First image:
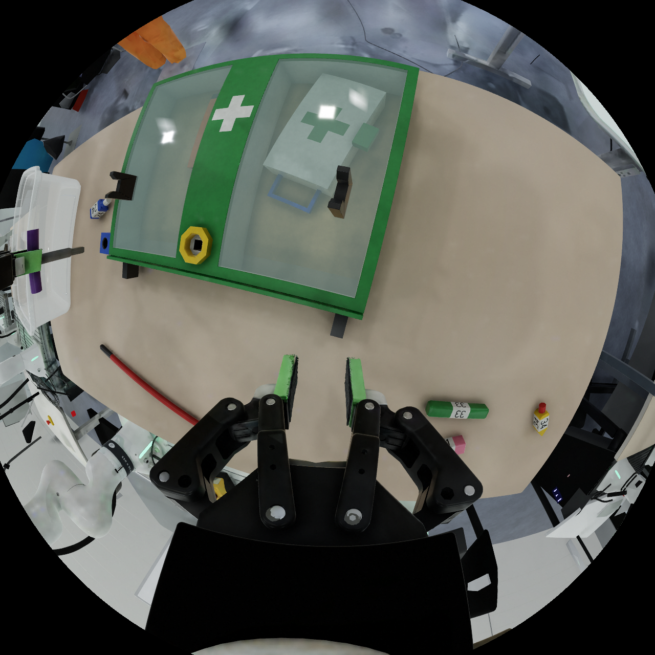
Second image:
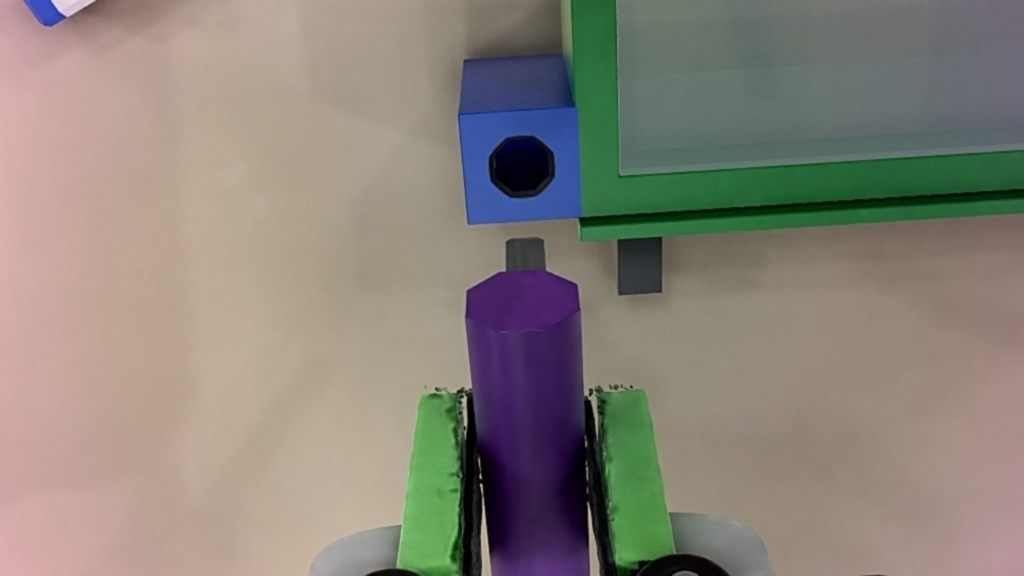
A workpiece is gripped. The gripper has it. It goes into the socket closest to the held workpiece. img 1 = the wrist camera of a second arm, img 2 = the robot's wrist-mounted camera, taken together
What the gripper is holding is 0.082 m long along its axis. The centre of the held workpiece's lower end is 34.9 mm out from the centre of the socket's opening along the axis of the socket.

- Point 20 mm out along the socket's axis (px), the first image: (93, 244)
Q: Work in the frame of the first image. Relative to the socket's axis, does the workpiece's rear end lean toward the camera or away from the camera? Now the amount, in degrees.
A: Away, 1 deg
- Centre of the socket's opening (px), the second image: (521, 167)
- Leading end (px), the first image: (83, 249)
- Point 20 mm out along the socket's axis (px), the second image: (523, 199)
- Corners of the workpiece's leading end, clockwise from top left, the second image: (507, 236), (540, 234), (542, 263), (509, 265)
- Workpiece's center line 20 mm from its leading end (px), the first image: (70, 252)
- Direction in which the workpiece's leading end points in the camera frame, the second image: [-0.01, -0.52, 0.86]
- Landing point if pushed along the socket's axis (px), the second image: (521, 188)
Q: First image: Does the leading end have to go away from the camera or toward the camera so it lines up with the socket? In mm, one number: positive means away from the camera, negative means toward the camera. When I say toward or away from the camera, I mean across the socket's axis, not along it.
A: -1.0
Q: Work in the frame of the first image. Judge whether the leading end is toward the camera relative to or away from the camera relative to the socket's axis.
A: Away
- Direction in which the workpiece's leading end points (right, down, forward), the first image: [0.16, -0.35, 0.92]
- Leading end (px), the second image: (525, 250)
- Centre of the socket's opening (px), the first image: (104, 243)
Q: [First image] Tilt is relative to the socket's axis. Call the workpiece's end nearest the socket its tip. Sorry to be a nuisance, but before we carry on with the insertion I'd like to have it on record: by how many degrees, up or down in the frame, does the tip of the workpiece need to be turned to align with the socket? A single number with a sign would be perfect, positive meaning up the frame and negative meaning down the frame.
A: -4°
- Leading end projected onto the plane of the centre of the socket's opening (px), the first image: (104, 247)
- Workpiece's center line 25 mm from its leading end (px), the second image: (527, 314)
